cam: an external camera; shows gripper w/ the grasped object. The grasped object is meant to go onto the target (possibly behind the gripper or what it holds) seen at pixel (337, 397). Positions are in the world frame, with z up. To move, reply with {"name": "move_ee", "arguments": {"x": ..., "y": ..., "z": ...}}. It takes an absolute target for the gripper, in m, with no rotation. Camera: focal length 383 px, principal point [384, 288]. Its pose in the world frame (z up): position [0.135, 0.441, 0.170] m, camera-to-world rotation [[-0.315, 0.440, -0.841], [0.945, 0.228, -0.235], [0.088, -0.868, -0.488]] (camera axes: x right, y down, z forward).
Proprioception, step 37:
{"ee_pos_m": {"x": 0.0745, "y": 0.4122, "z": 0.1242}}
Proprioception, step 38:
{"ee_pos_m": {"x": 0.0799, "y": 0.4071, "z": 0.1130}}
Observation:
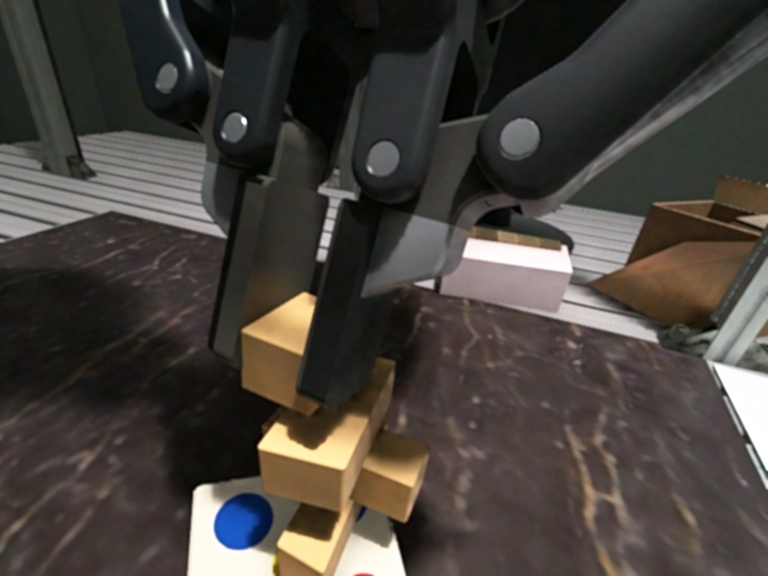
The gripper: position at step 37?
{"x": 0.0745, "y": 0.4122, "z": 0.1242}
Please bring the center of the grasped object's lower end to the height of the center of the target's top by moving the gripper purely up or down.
{"name": "move_ee", "arguments": {"x": 0.0799, "y": 0.4071, "z": 0.1073}}
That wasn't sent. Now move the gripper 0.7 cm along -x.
{"name": "move_ee", "arguments": {"x": 0.0729, "y": 0.4071, "z": 0.1130}}
